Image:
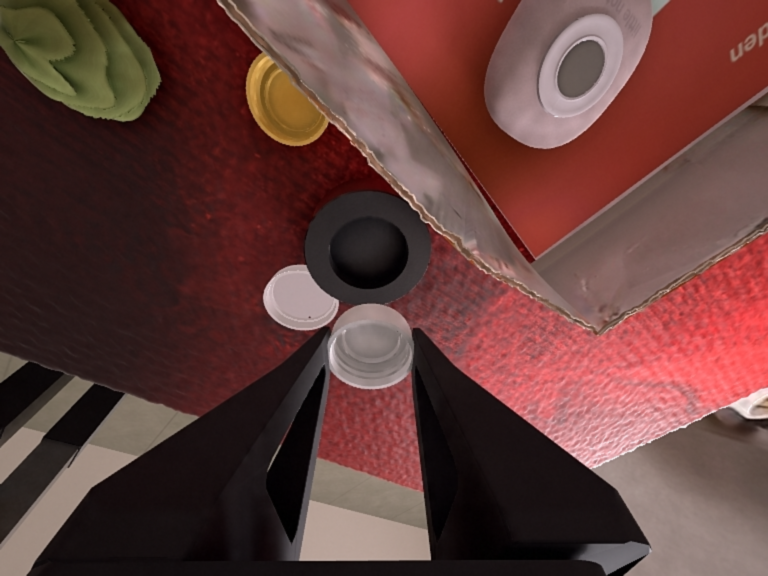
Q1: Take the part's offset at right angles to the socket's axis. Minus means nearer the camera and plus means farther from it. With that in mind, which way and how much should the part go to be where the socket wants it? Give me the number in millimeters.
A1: -22.3 mm
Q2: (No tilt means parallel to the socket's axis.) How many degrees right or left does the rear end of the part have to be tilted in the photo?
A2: 4° right.
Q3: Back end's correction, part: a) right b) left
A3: a
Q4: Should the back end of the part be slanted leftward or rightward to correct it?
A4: It should be slanted rightward.
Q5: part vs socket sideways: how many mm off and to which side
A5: 1.8 mm, left
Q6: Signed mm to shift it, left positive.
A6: -1.8 mm
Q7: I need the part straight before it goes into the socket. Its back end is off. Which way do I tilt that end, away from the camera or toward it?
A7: Away from the camera.
